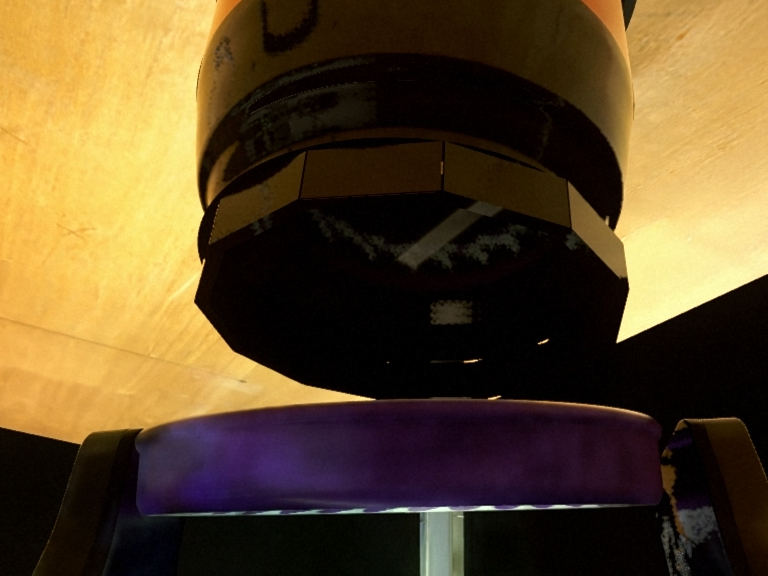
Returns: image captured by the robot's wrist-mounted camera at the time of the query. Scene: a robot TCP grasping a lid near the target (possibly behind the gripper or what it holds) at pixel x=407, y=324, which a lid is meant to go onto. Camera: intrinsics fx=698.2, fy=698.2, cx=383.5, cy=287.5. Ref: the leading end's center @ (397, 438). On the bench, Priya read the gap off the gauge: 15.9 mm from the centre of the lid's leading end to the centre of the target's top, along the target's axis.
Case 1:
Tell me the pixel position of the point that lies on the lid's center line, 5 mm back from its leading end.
(398, 476)
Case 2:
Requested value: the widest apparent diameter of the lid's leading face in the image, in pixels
524 px
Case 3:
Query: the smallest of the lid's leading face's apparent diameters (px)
60 px
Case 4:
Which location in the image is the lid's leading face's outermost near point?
(405, 398)
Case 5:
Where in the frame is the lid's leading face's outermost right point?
(645, 433)
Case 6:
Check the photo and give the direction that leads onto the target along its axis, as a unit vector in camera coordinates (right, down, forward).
[0.06, -0.86, 0.51]
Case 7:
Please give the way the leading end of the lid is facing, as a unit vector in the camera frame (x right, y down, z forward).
[-0.02, -0.95, 0.31]
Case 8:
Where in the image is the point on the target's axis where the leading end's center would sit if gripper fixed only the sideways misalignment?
(402, 431)
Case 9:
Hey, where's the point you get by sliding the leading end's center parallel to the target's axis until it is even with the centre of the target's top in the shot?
(403, 333)
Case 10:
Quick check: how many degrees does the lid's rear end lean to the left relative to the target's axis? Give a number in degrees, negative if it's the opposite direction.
-5
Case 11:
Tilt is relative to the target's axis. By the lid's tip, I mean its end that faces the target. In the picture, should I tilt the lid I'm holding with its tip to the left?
No
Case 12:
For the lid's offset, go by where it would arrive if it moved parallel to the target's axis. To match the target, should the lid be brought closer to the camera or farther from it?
Closer
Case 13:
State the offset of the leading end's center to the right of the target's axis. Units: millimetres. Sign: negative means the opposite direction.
-0.6
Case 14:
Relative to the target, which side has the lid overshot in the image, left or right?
Left
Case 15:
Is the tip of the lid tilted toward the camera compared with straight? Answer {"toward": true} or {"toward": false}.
{"toward": true}
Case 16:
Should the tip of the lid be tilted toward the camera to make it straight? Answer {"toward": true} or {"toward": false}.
{"toward": false}
